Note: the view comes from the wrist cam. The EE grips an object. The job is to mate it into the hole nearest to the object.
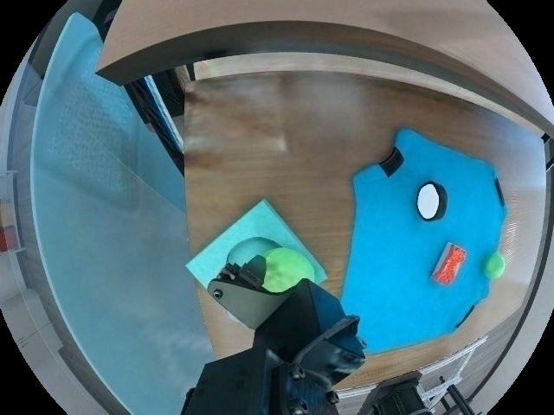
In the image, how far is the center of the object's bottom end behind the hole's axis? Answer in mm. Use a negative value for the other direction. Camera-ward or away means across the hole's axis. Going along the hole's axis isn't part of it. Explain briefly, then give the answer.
Leading end at (280, 279), hole at (258, 270)
Gap along the axis ≈ 2.7 mm
Pushed straight in, it lands at (280, 277)
Its miss has a component of 3.7 px away from the viewer
Scale that way ≈ 0.92 px/mm
Offset = 3.7 / 0.92 = 4.0 mm
Answer: 4.0
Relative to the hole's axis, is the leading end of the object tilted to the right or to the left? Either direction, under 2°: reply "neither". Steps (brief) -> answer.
Leading end at (280, 279)
20 mm back along its center line: (280, 289)
If it were straight, that would be at (280, 289)
The difference has a component of 0.1 px to the right
At about 1.16 px/mm, that's 0.1 / 1.16 = 0.1 mm
Its back end leans asin(0.1 / 20) = 0° that way
Answer: neither
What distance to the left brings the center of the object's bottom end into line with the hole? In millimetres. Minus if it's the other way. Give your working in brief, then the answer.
Leading end at (280, 279), hole at (258, 270)
Gap along the axis ≈ 2.7 mm
Pushed straight in, it lands at (280, 277)
Its miss has a component of 22.9 px to the right
Scale that way ≈ 1.04 px/mm
Offset = 22.9 / 1.04 = 22.0 mm
Answer: 22.0
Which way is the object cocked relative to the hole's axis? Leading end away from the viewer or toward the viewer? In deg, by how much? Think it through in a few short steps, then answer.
Leading end at (280, 279)
20 mm back along its center line: (280, 289)
If it were straight, that would be at (280, 289)
The difference has a component of 0.5 px toward the viewer
At about 0.98 px/mm, that's 0.5 / 0.98 = 0.5 mm
Its back end leans asin(0.5 / 20) = 1° that way, so its leading end points away from the viewer
Answer: 1° away
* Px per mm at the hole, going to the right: 1.0
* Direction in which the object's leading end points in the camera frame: [0.02, -0.10, 0.99]
